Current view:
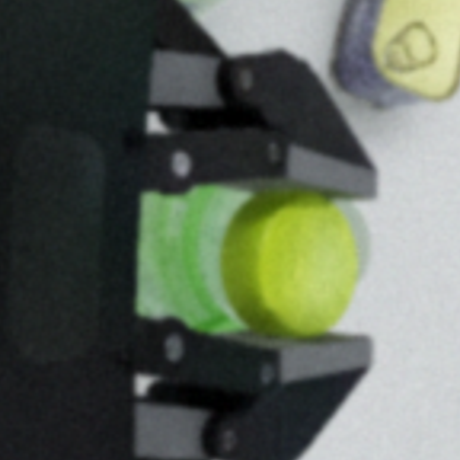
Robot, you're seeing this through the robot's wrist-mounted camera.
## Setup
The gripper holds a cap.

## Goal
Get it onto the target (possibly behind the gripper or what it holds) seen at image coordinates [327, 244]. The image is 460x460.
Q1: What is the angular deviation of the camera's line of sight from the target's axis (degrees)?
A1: 30 degrees
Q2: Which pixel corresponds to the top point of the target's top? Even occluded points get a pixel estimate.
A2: [325, 190]
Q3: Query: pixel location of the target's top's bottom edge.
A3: [331, 298]
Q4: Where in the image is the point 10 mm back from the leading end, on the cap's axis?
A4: [307, 264]
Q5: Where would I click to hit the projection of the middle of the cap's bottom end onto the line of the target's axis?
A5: [359, 242]
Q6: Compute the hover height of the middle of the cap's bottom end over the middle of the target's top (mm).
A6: 15 mm
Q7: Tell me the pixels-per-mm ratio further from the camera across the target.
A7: 3.5
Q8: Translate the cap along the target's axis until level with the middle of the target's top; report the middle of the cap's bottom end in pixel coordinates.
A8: [247, 264]
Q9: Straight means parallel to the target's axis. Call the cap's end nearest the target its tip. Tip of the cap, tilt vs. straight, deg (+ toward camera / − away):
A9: 15°
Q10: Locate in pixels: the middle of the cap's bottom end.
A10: [275, 263]
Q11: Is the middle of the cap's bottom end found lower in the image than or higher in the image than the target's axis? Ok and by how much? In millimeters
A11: Lower, 4 mm
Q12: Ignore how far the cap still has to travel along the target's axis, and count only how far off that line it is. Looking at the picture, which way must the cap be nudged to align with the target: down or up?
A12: Up
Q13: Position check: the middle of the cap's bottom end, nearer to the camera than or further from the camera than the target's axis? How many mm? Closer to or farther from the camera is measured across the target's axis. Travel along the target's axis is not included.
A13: Nearer, 22 mm
